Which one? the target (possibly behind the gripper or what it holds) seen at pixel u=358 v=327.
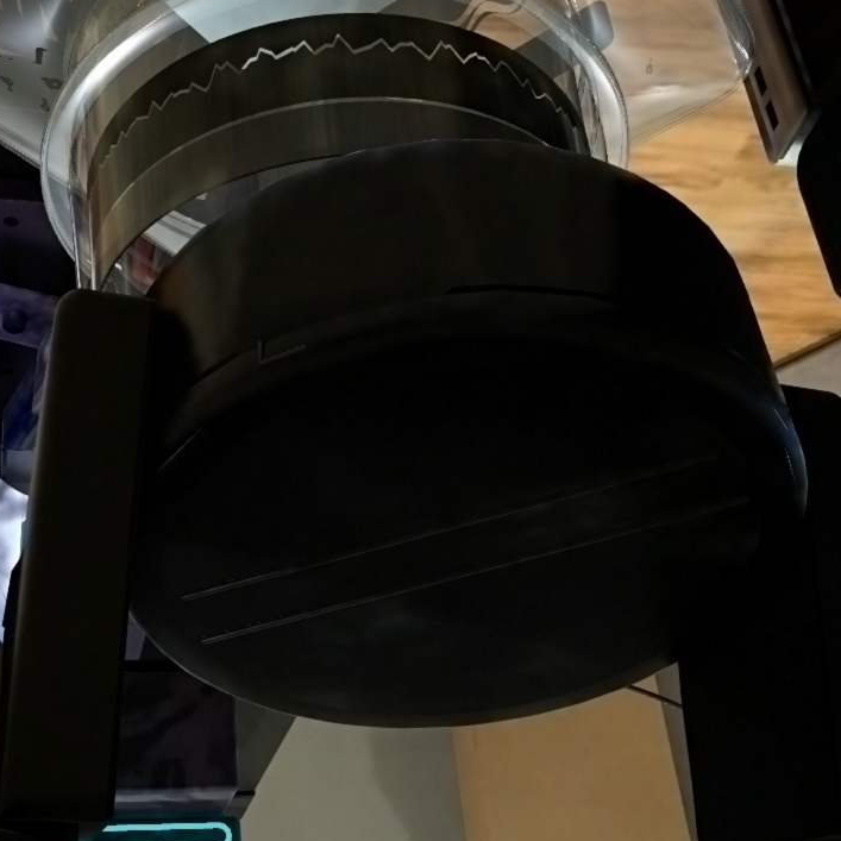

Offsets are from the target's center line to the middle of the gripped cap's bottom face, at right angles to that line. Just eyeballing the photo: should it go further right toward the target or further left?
It should go further left.
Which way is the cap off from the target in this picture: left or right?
right
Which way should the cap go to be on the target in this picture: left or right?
left
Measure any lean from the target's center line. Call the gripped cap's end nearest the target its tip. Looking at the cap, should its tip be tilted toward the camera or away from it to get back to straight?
toward
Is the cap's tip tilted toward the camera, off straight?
No.
